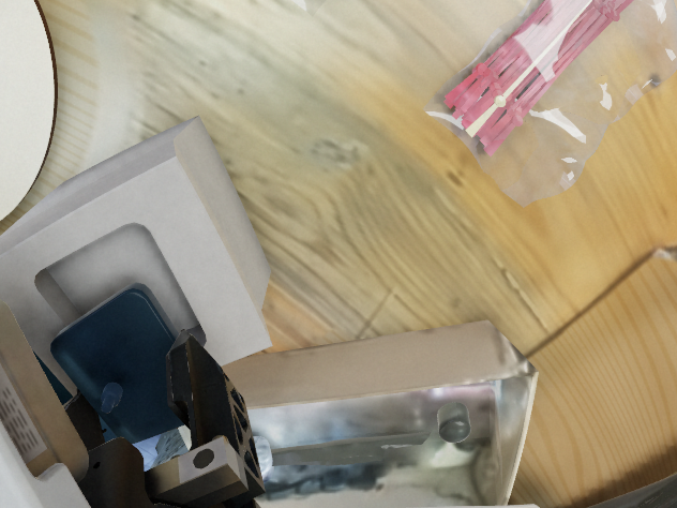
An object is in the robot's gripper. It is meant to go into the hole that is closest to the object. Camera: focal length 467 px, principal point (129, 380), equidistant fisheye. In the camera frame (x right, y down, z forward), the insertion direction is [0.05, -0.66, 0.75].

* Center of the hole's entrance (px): (125, 310)
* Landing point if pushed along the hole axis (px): (138, 349)
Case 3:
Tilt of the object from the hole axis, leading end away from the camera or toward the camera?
Away
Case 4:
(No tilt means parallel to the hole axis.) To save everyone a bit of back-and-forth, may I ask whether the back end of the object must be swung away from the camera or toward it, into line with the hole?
Away
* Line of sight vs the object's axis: 26°
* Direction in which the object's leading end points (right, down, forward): [0.16, -0.44, 0.89]
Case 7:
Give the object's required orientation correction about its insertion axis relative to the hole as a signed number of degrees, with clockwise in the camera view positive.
7°
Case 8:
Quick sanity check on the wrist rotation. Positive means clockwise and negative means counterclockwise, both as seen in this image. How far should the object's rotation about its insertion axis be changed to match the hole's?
7°
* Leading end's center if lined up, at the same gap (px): (123, 326)
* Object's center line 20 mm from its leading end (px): (129, 388)
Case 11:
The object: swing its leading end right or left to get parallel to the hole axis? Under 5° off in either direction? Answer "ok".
Left
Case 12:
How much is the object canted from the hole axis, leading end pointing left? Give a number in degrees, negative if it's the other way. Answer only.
-7
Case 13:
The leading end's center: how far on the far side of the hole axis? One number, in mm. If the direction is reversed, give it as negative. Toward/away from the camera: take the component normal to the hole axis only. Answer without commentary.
19
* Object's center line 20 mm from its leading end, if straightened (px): (135, 399)
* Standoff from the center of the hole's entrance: 11 mm
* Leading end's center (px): (137, 366)
